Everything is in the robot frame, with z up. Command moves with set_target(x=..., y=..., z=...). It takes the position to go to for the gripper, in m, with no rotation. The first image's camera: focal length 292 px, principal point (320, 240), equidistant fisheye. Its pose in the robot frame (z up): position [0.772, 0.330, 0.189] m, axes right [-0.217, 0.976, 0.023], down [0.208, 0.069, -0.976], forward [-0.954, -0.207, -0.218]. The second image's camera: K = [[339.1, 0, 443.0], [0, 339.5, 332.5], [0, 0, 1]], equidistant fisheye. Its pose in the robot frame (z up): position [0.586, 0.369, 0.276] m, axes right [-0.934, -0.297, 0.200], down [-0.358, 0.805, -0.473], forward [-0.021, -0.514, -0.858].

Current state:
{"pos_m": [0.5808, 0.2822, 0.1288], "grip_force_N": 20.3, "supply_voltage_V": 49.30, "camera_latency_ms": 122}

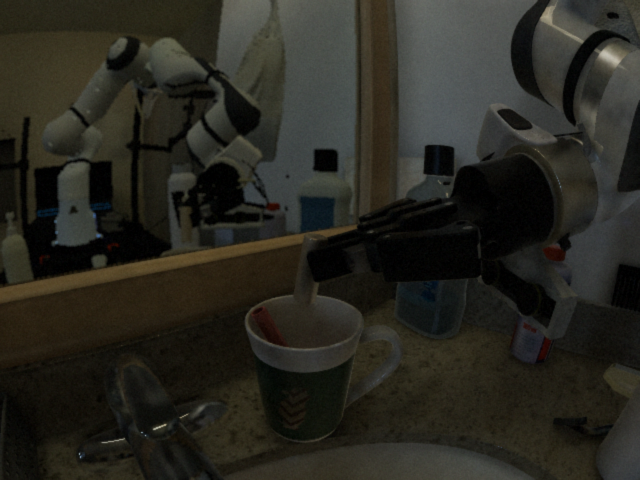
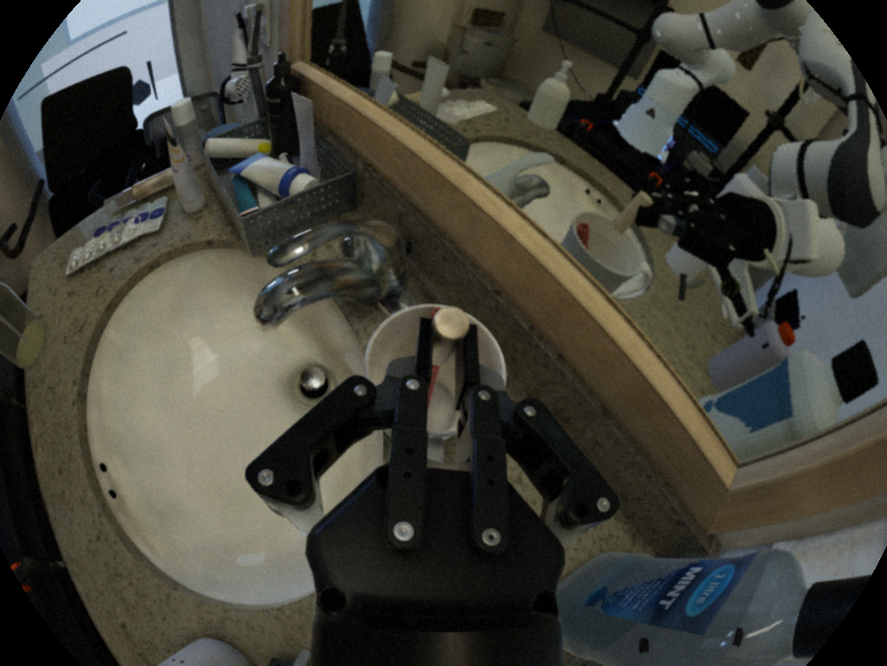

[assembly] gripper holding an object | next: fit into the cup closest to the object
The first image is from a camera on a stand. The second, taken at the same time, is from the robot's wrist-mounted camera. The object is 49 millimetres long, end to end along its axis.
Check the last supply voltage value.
49.30 V
